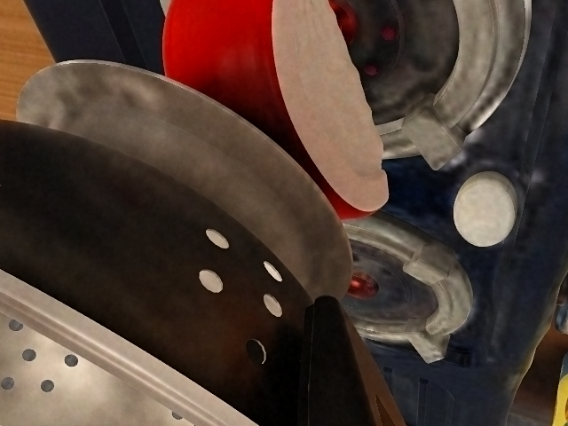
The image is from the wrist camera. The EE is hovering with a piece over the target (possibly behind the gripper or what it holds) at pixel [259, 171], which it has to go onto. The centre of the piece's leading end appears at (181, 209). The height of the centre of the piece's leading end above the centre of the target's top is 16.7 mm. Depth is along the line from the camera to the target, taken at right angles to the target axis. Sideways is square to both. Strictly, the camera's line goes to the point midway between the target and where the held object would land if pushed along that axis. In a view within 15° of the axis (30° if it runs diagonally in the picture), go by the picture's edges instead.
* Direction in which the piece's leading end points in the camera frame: [0.39, -0.75, 0.53]
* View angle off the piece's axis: 62°
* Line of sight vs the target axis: 55°
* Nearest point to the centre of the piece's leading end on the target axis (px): (220, 241)
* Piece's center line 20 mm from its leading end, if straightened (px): (118, 310)
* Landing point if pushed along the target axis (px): (224, 139)
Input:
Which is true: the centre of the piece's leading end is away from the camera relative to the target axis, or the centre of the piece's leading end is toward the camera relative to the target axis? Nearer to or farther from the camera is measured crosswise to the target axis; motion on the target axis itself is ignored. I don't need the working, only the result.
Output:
Toward
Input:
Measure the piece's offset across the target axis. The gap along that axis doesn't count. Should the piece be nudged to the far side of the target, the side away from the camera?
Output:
Yes
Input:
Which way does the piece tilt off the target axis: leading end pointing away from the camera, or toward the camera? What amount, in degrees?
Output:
1° toward
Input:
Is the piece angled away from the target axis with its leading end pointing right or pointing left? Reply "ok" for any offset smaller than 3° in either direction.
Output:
ok
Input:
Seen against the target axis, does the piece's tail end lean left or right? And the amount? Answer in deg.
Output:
1° left
